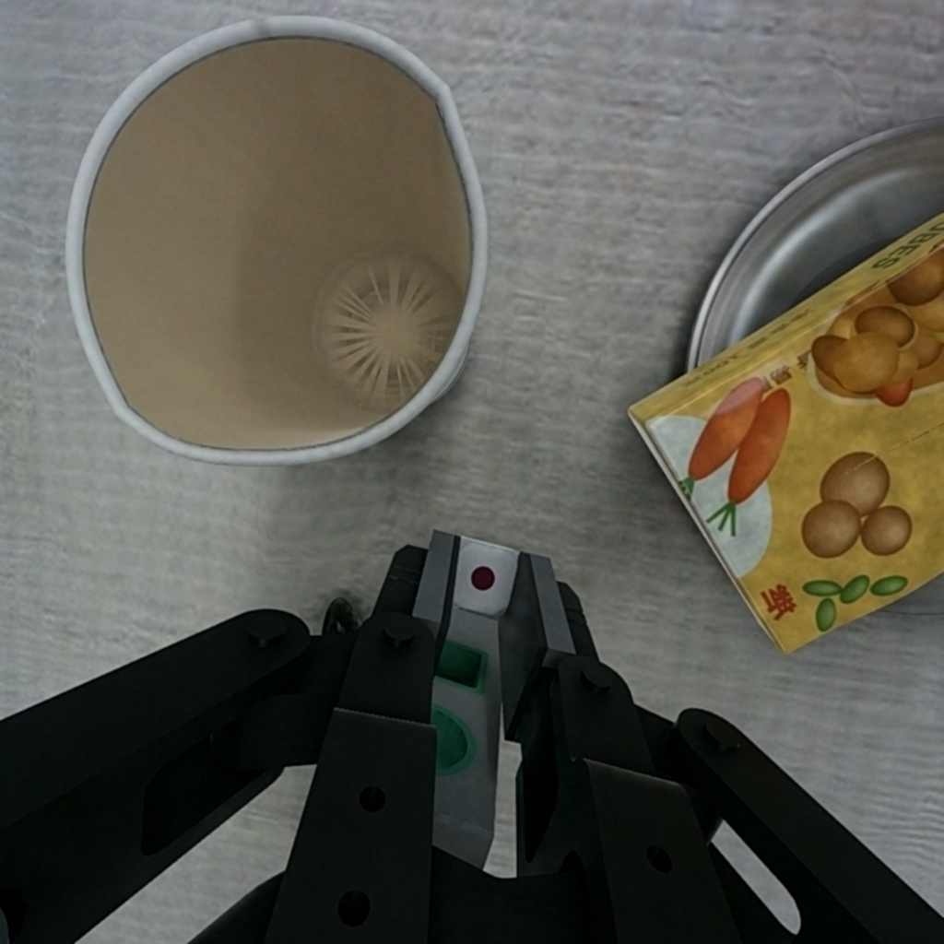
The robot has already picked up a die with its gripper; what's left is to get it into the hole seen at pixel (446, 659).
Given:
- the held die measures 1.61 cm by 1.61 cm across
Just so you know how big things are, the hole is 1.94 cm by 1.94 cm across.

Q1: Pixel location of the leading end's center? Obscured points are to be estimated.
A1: (471, 605)
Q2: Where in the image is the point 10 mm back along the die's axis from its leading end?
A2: (480, 566)
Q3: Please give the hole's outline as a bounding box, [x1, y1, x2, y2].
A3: [406, 633, 482, 689]
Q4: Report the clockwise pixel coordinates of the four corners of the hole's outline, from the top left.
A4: (420, 633), (482, 654), (476, 689), (406, 665)
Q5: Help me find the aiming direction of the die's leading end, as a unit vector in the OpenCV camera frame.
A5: [-0.25, 0.96, -0.10]
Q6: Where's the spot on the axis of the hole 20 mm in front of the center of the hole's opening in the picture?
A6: (466, 594)
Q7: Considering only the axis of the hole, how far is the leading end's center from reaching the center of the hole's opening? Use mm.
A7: 22.0 mm
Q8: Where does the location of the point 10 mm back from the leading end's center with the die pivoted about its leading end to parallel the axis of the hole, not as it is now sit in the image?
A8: (482, 568)
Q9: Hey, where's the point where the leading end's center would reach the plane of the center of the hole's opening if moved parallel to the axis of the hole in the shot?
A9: (446, 683)
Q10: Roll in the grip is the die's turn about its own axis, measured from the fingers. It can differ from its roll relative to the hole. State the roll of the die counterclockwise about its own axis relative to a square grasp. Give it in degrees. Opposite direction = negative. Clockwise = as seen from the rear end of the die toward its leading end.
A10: 1.2
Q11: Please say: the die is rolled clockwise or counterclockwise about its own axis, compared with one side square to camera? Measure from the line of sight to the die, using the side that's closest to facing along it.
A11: Counterclockwise
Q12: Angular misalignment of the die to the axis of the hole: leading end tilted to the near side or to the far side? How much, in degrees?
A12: 13.5° to the near side
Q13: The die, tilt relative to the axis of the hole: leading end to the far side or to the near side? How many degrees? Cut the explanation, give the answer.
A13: 13.5° to the near side
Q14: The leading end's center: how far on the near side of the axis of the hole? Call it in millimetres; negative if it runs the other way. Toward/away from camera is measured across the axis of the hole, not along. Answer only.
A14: 11.7
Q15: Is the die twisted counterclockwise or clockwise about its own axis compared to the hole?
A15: Counterclockwise
